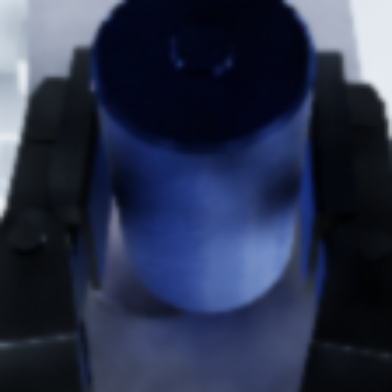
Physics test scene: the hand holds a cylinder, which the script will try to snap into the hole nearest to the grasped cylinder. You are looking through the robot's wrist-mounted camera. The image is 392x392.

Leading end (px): (208, 235)
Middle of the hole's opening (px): (154, 236)
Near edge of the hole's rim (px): (127, 313)
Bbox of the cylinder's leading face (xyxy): [124, 163, 291, 314]
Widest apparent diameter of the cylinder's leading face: 168 px
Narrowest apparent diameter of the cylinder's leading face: 150 px
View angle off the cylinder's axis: 26 degrees
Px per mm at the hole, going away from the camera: 4.8
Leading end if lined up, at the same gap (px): (156, 227)
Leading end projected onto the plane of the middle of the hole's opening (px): (204, 244)
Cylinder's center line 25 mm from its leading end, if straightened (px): (227, 189)
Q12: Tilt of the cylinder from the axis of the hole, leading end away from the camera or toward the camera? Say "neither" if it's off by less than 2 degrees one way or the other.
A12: Toward
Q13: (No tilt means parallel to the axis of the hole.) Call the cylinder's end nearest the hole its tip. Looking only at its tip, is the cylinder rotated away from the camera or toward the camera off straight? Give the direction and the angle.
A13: Toward the camera, 5°
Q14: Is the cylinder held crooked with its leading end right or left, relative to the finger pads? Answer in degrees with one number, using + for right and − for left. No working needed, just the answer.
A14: 0
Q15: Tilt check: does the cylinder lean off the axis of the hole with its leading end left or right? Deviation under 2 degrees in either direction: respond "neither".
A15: Right
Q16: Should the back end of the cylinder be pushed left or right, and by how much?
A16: Right, 10°
